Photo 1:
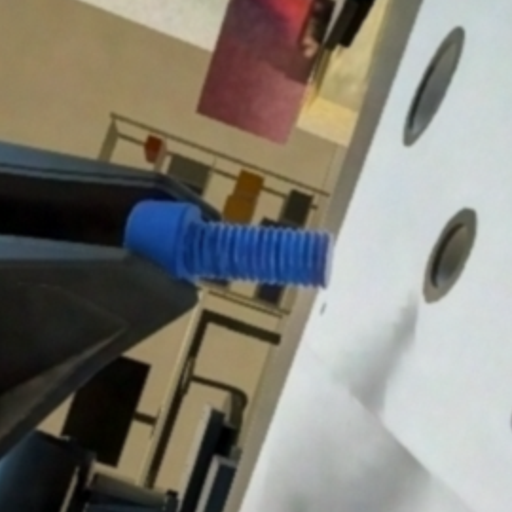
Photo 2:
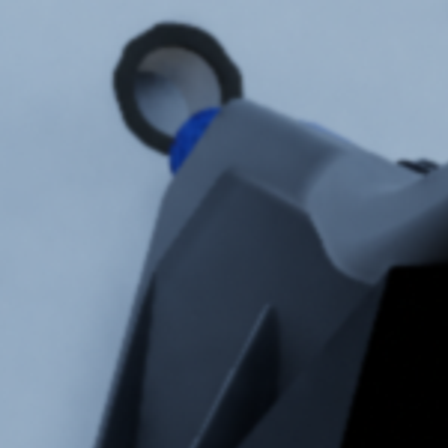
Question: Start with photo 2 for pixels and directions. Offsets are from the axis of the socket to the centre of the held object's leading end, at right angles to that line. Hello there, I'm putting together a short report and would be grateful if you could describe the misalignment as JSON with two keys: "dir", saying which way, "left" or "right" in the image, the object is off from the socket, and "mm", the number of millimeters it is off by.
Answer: {"dir": "left", "mm": 1.5}
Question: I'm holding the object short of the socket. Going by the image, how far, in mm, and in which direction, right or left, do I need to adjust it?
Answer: 1.5 mm, right
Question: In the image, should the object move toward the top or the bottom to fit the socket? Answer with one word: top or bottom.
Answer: top
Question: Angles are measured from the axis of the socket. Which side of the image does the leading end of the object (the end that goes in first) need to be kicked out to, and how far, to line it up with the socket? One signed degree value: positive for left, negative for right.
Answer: 4°
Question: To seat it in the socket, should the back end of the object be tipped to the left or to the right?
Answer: right
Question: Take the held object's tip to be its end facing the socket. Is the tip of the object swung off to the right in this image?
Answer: Yes.
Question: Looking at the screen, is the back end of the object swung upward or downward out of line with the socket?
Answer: downward
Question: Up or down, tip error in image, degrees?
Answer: Up 23°
